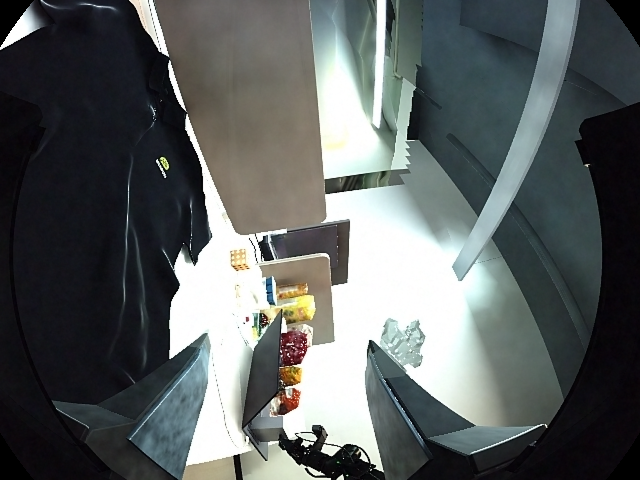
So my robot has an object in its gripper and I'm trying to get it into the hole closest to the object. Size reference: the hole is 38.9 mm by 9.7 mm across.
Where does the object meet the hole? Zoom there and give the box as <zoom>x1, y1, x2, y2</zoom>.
<zoom>240, 380, 340, 480</zoom>
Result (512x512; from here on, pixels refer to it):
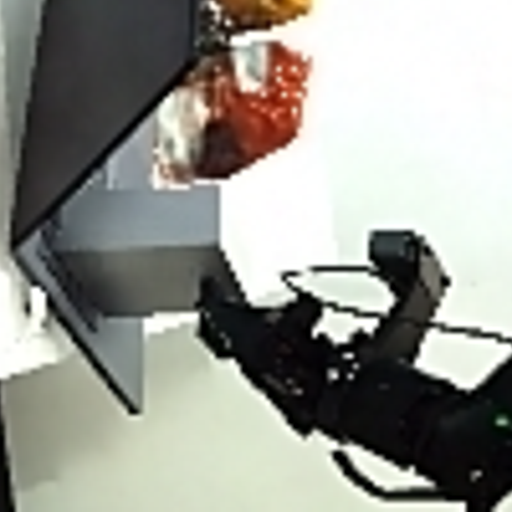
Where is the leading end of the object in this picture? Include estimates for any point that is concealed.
(219, 291)
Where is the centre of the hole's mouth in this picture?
(202, 281)
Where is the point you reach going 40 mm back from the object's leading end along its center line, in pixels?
(214, 348)
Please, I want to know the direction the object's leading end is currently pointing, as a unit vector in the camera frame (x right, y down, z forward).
[-0.03, -0.33, 0.95]
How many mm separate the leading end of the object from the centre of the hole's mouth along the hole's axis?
Hard to tell at this size: probably 0 to 44 mm. A closer look would help.
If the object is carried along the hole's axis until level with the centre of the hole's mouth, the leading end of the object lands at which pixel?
(219, 287)
